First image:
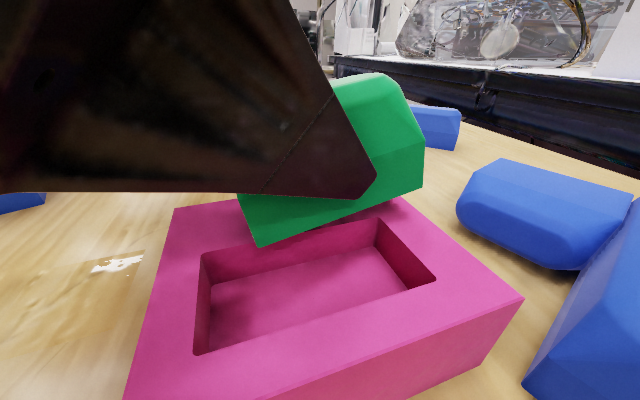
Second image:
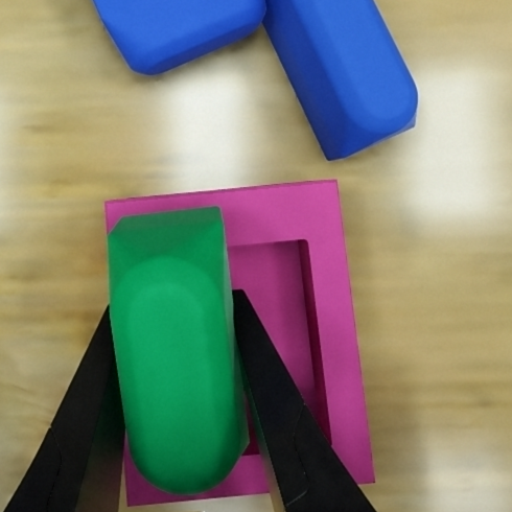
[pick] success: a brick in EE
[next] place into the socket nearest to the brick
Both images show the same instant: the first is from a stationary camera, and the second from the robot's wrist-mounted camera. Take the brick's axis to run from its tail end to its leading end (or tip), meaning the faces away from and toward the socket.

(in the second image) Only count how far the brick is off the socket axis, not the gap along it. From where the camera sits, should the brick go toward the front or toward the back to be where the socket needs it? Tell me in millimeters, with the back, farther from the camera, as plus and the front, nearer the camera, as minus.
+19.7 mm
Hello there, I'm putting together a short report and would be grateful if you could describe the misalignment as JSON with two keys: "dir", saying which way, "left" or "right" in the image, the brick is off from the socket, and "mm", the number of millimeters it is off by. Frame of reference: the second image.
{"dir": "left", "mm": 24.2}
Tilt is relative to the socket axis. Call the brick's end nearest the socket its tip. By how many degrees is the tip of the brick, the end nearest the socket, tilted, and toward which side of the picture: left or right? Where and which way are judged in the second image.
4° to the right
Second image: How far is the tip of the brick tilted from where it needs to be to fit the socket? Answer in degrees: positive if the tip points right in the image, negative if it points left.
+4°
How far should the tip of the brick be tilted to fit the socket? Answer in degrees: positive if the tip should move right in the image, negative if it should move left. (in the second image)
-4°
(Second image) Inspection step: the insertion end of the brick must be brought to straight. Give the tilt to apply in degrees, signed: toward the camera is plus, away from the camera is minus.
-10°
